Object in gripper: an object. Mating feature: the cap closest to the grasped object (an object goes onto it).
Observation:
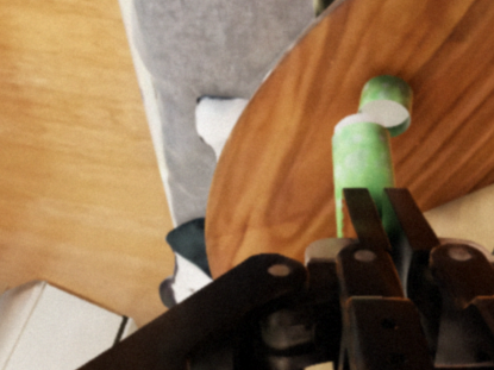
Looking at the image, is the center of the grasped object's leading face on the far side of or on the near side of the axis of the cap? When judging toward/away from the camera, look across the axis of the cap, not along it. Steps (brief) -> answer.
Leading end at [359, 126], cap at [385, 110]
Gap along the axis ≈ 20.1 mm
Pushed straight on, it lands at [366, 85]
Its miss has a component of 22.2 px to the near side
Scale that way ≈ 2.19 px/mm
Offset = 22.2 / 2.19 = 10.1 mm
Answer: near side

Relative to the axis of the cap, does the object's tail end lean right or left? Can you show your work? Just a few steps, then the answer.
Leading end at [359, 126]
20 mm back along its center line: [365, 181]
If it were straight, that would be at [351, 173]
The difference has a component of 14.7 px right
At about 3.39 px/mm, that's 14.7 / 3.39 = 4.3 mm
Its tail end leans asin(4.3 / 20) = 12° that way, so its leading end points left
Answer: right

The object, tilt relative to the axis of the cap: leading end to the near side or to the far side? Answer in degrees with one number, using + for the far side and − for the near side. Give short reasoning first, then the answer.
If it were straight, the object would be seen about 45° from end-on
It's seen about 55° from end-on
Its tail end leans 55 - 45 = 10° to the far side, so its leading end points to the near side
Answer: -10
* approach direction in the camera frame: [0.21, -0.74, 0.64]
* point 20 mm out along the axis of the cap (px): [379, 151]
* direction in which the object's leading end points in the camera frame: [-0.01, -0.86, 0.51]
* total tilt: 16 deg
